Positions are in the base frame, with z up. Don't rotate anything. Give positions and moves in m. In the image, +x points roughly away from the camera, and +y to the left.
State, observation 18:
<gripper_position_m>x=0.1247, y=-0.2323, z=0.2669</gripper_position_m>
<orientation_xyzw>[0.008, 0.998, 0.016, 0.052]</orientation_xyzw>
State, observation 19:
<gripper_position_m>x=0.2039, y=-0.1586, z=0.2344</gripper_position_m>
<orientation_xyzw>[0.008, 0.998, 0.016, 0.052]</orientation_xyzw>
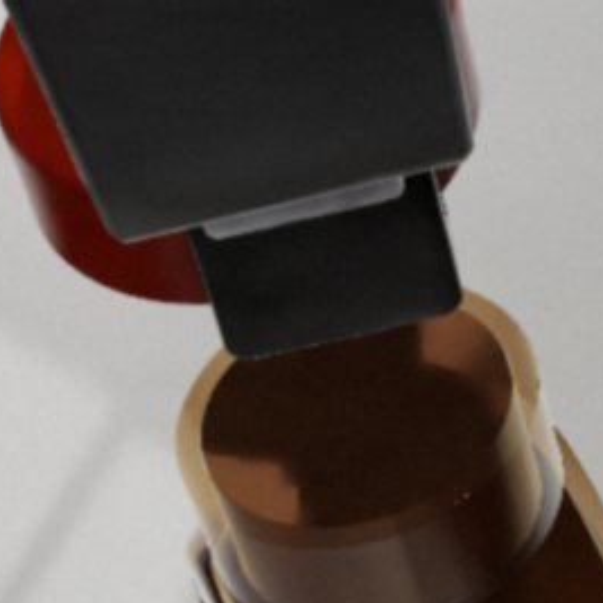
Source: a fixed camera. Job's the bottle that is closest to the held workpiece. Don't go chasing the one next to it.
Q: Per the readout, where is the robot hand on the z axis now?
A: 0.2344
